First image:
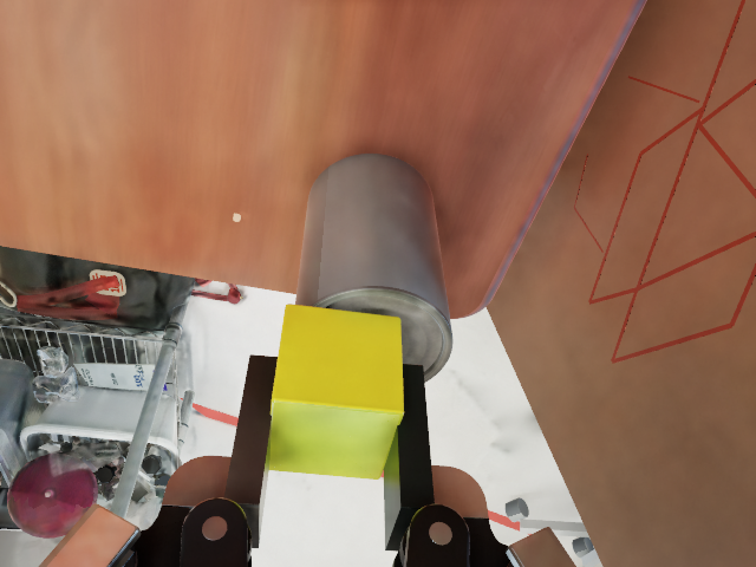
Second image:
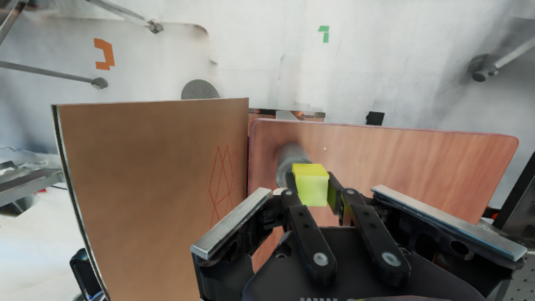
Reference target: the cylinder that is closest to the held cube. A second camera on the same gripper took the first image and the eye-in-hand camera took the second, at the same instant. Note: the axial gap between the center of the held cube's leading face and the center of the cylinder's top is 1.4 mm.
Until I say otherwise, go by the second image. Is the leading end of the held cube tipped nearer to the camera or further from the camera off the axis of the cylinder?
Further
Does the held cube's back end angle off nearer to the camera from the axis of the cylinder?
Yes
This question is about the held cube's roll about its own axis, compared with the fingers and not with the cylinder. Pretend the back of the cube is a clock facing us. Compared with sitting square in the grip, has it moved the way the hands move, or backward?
It has moved the way the hands move, 2°.
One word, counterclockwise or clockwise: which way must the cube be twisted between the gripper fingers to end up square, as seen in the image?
counterclockwise
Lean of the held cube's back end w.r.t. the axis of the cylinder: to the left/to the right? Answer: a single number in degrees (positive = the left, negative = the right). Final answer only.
-1
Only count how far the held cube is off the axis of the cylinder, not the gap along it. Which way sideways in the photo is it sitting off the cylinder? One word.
right
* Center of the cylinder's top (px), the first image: x=372, y=345
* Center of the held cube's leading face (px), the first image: x=336, y=347
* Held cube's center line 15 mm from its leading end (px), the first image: x=333, y=394
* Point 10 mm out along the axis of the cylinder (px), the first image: x=372, y=375
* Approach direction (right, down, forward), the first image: [-0.01, -0.68, 0.73]
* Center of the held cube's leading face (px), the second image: x=305, y=177
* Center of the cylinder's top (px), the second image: x=296, y=177
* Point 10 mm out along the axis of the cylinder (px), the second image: x=297, y=181
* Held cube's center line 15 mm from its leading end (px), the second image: x=308, y=184
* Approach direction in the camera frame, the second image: [0.05, -0.30, 0.95]
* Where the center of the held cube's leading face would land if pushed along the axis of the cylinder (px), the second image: x=305, y=176
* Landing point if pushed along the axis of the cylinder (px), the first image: x=336, y=343
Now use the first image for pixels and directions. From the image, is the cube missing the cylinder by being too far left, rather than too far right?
Yes
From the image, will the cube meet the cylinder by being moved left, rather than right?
No
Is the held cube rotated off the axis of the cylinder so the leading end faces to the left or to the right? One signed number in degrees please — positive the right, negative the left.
1
